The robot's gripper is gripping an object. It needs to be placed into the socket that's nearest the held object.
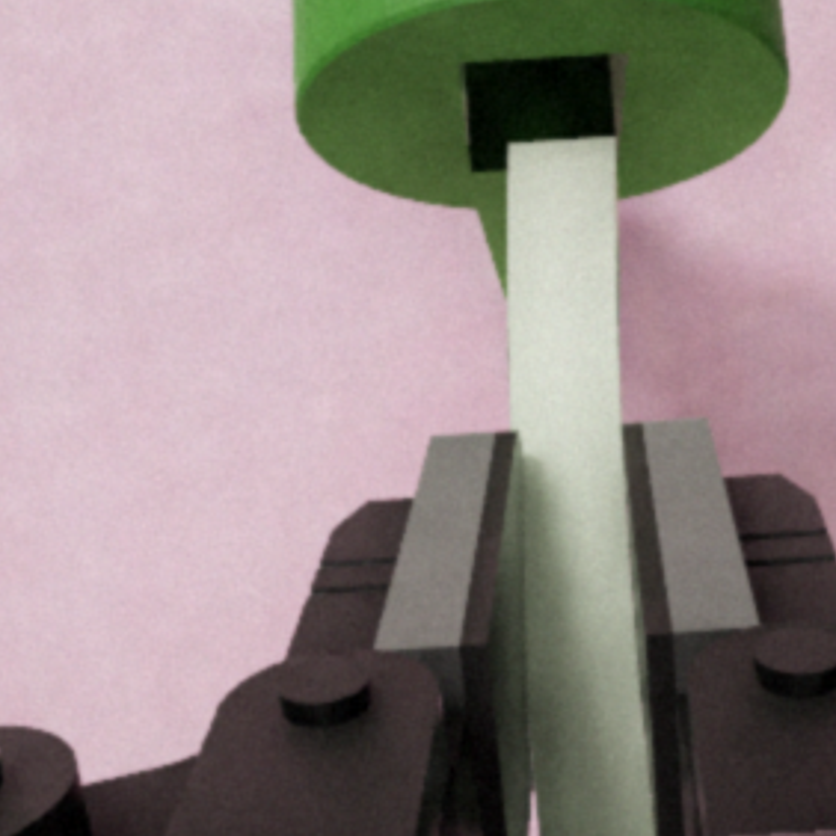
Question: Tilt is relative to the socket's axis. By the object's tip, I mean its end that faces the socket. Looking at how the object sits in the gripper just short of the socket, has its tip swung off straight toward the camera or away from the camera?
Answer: Its tip has swung 18° away from the camera.
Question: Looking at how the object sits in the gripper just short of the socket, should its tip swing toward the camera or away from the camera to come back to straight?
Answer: Its tip should swing 18° toward the camera.
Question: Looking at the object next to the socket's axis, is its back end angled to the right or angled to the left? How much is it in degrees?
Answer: 1° left
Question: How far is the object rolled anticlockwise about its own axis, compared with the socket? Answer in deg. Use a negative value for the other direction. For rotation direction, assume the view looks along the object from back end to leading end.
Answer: 2
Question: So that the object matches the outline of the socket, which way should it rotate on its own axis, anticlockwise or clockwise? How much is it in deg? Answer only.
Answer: 2° clockwise
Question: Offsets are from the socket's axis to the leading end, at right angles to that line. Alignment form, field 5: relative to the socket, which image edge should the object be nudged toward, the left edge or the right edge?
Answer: Left edge
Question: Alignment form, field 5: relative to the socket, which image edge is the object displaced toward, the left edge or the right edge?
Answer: Right edge
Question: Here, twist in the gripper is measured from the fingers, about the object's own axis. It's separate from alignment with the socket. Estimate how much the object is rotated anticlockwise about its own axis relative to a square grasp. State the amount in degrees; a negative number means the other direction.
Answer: -1
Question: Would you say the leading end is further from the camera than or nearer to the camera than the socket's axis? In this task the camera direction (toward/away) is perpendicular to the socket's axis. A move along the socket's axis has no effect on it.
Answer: Further
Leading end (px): (566, 207)
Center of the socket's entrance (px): (543, 116)
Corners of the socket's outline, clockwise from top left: (457, 62), (628, 52), (618, 163), (470, 172)
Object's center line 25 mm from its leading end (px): (580, 429)
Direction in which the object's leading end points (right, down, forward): [-0.05, -0.83, 0.55]
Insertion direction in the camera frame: [-0.07, -0.96, 0.28]
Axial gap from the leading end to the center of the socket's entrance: 9 mm
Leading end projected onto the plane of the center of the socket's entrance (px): (560, 123)
